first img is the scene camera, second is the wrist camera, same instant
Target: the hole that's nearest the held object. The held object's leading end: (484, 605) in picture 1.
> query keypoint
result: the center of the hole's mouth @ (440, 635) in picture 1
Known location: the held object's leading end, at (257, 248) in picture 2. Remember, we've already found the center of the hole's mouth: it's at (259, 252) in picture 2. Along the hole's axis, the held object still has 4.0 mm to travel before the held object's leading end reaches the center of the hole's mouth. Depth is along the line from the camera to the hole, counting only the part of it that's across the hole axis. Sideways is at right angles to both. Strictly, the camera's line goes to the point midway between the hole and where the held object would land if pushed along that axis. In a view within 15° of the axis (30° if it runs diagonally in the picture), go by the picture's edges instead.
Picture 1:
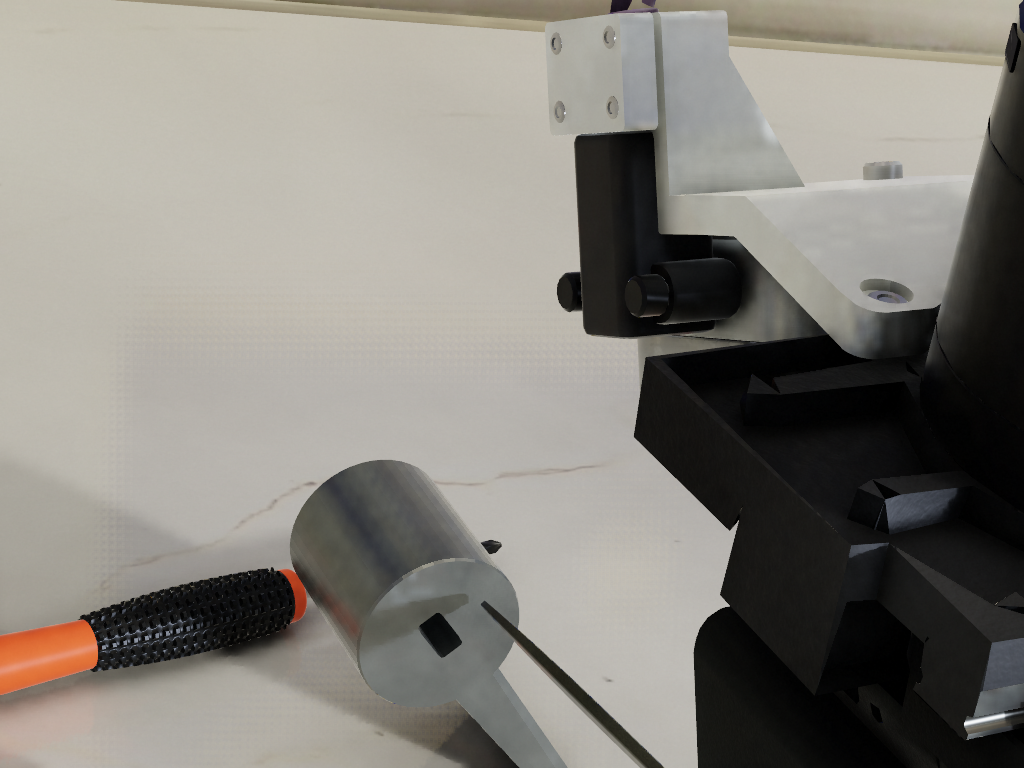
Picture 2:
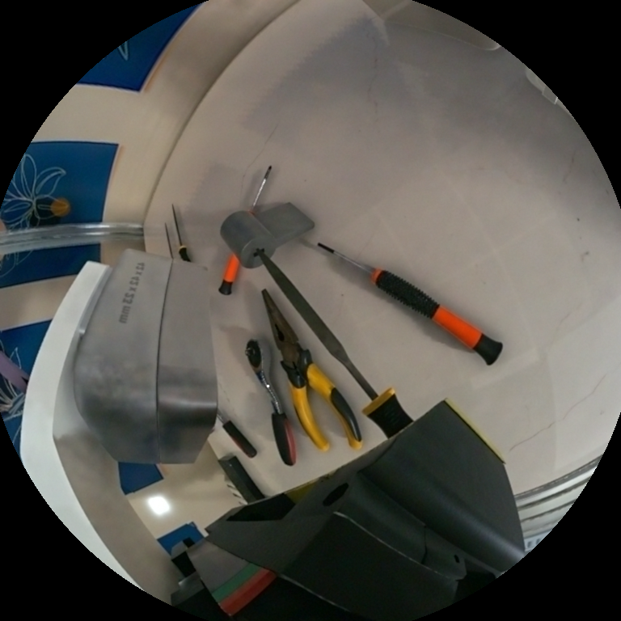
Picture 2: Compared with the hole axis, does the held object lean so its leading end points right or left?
Right
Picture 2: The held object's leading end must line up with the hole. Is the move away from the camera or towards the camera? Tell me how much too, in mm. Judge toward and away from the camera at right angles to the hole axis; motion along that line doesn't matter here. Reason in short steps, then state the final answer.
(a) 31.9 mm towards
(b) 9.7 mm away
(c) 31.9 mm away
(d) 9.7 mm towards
Picture 2: leading end at (257, 248), hole at (259, 252)
Picture 1: leading end at (484, 605), hole at (440, 635)
Let g be the gap along the axis, d the offset away from picture 2's camera, and s the offset to the right in picture 2
s ≈ 0.6 mm
In picture 2 it looks -2.9 mm out along the axis: 0.79 g + 0.62 d = -2.9
In picture 1 it looks 9.2 mm across the axis (right is positive): -0.92 d + 0.39 s = 9.2
Solving: g = 4.0 mm, d = -9.7 mm
=> b
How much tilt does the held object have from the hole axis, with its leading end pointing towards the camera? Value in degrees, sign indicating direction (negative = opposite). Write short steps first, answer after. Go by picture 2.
If it were straight, the held object would be seen about 51° from end-on
It's seen about 44° from end-on
Its rear end leans 51 - 44 = 7° towards the camera, so its leading end points away from the camera
=> -7
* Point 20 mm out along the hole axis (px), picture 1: (484, 699)
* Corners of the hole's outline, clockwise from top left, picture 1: (416, 627), (438, 610), (463, 642), (441, 659)
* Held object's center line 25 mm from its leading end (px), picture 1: (550, 669)
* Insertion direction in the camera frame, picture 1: [-0.40, -0.46, 0.79]
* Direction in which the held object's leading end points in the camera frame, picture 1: [-0.44, -0.35, 0.82]
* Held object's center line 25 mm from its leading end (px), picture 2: (274, 271)
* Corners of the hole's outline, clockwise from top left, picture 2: (253, 253), (264, 247), (264, 252), (253, 257)
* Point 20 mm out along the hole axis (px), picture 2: (274, 270)
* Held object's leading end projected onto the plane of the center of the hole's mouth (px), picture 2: (254, 245)
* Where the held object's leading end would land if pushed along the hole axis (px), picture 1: (475, 592)
